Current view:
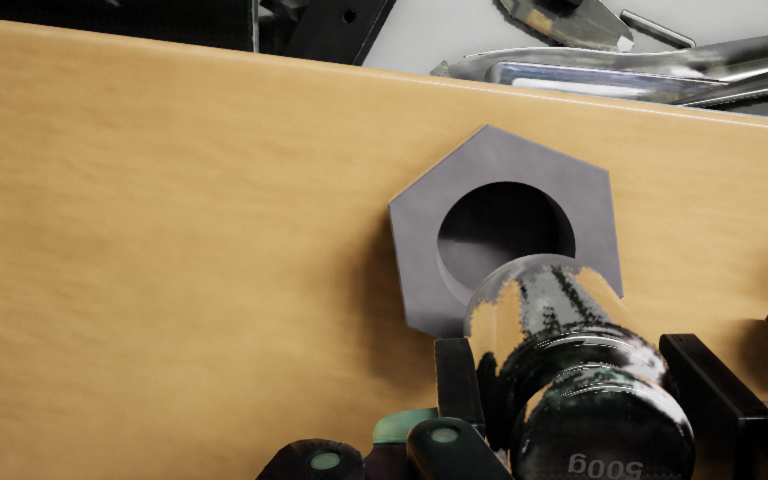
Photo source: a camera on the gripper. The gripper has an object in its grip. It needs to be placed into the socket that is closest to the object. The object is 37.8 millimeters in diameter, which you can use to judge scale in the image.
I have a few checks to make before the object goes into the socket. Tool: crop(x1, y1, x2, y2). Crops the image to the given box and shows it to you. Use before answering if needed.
crop(308, 20, 768, 480)
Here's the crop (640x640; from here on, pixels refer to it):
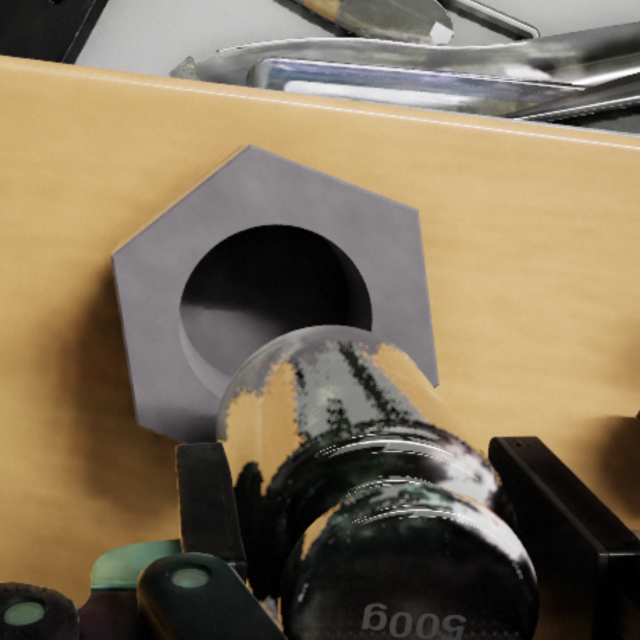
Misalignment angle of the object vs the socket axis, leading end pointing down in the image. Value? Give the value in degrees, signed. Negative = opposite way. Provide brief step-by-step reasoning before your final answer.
Leading end at (323, 425)
50 mm back along its center line: (394, 578)
If it were straight, that would be at (372, 521)
The difference has a component of 58.6 px down in the image
At about 7.42 px/mm, that's 58.6 / 7.42 = 7.9 mm
Its back end leans asin(7.9 / 50) = 9° that way, so its leading end points up in the image
Answer: -9
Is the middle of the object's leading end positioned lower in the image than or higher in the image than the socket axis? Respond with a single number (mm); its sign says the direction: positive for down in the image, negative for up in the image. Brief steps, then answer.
Leading end at (323, 425), socket at (274, 320)
Gap along the axis ≈ 31.1 mm
Pushed straight in, it lands at (304, 388)
Its miss has a component of 67.0 px down in the image
Scale that way ≈ 4.89 px/mm
Offset = 67.0 / 4.89 = 13.7 mm
Answer: +13.7
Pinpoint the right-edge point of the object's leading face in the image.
(432, 425)
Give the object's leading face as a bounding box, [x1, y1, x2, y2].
[214, 322, 432, 523]
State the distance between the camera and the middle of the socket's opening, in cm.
22.2 cm
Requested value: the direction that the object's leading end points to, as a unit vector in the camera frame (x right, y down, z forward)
[0.01, -0.29, 0.96]
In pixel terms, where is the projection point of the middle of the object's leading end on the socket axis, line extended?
(289, 347)
